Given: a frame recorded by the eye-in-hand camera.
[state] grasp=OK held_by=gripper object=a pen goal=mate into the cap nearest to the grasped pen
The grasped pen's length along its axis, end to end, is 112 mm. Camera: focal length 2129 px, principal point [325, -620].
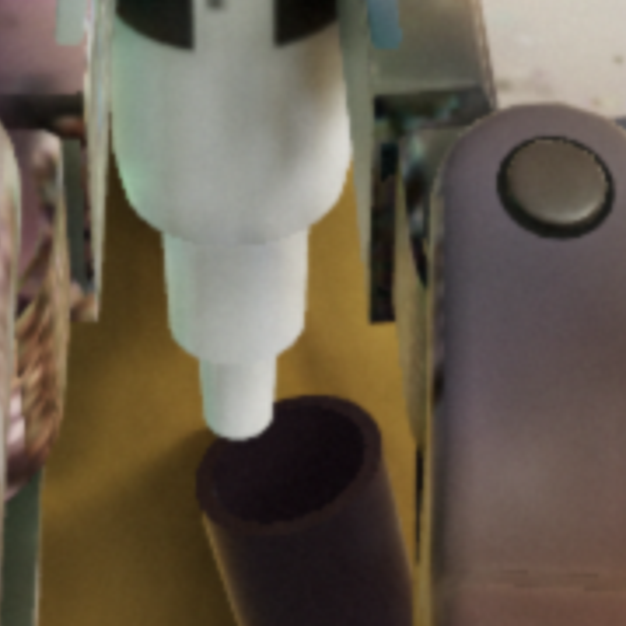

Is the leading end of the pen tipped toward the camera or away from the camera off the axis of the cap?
away
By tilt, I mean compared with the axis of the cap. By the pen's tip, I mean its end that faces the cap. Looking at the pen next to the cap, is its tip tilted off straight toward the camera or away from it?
Its tip is tilted off away from the camera.
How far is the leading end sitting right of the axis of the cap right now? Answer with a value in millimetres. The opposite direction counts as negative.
-3
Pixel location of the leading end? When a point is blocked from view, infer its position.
[238, 413]
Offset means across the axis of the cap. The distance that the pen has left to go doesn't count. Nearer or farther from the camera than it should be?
nearer
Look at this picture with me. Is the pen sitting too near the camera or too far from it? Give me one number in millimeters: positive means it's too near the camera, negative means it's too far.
+1 mm
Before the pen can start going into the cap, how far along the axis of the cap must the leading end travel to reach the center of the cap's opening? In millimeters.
6 mm
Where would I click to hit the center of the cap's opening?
[288, 462]
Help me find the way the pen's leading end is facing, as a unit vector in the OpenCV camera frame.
[0.00, 0.96, 0.26]
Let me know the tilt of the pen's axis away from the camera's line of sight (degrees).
49
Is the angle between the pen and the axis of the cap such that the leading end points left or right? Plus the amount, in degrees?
12° left
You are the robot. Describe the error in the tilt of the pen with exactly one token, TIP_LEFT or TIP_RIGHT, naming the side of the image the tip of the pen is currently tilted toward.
TIP_LEFT
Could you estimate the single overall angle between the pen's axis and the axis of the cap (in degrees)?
13
